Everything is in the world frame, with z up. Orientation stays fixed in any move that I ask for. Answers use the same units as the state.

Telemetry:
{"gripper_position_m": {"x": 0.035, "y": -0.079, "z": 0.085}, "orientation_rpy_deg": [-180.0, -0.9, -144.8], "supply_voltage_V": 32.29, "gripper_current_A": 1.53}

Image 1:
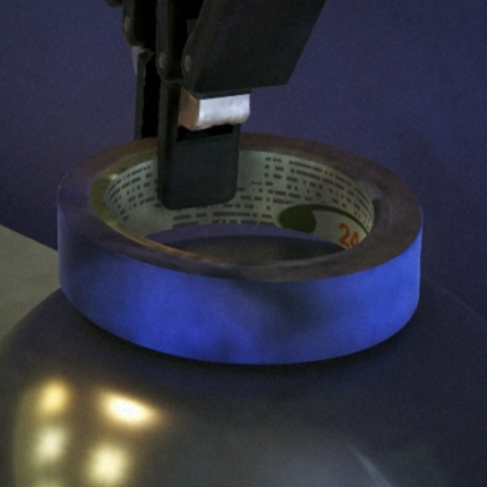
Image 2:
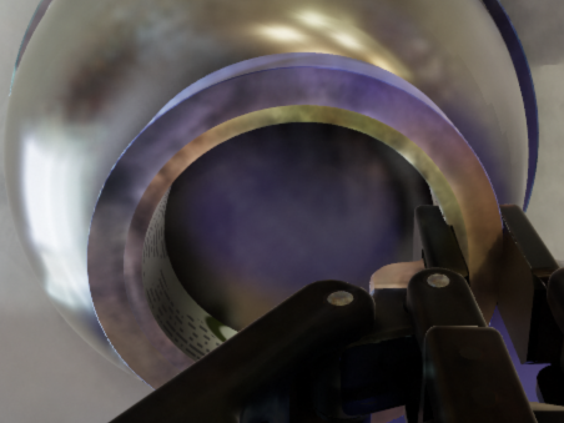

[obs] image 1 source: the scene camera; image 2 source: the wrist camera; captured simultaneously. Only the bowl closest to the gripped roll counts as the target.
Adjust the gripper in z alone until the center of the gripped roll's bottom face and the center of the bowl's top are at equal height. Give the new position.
{"x": 0.035, "y": -0.079, "z": 0.084}
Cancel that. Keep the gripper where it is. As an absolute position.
{"x": 0.035, "y": -0.079, "z": 0.085}
